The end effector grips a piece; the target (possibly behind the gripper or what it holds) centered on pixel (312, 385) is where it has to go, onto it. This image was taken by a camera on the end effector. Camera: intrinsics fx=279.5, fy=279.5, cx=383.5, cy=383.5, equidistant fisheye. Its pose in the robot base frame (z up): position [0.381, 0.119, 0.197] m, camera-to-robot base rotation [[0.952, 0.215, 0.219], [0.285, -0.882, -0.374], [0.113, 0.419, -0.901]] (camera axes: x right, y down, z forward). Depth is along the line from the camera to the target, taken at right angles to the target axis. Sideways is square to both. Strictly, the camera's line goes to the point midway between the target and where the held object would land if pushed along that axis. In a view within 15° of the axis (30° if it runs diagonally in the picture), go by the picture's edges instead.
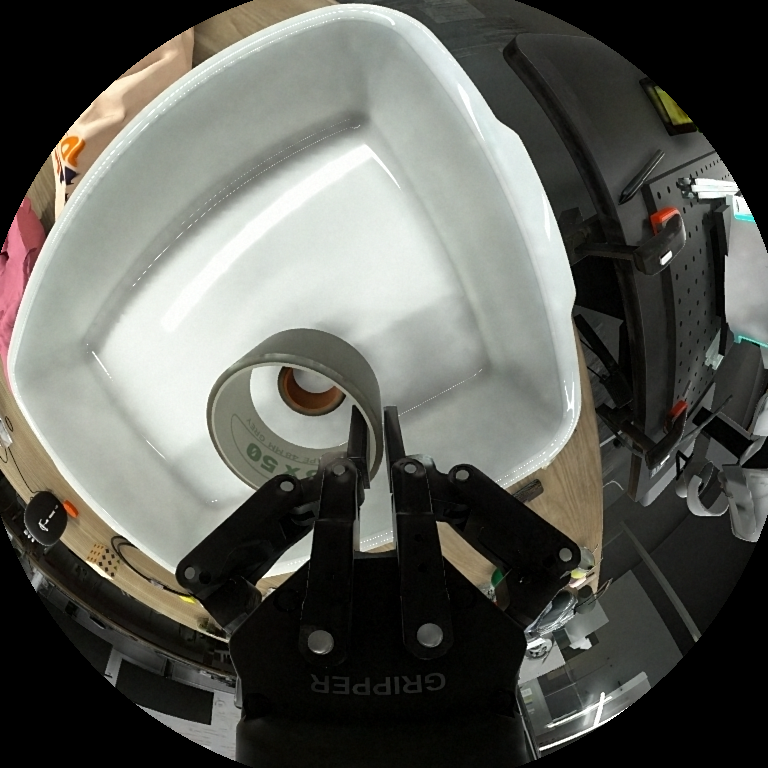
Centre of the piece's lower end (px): x=308, y=397
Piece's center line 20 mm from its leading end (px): x=301, y=414
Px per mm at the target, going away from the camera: 1.4
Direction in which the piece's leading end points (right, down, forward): [-0.04, -0.40, 0.92]
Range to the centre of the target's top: 18.5 cm
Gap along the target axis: 1.6 cm
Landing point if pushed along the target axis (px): x=312, y=386
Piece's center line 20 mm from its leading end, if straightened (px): x=304, y=415

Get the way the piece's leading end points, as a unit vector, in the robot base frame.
[0.08, 0.00, -1.00]

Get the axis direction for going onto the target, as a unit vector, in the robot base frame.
[0.00, 0.00, -1.00]

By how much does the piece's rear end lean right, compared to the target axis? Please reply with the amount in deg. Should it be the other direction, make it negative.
-4

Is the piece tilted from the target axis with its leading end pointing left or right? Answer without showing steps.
Right
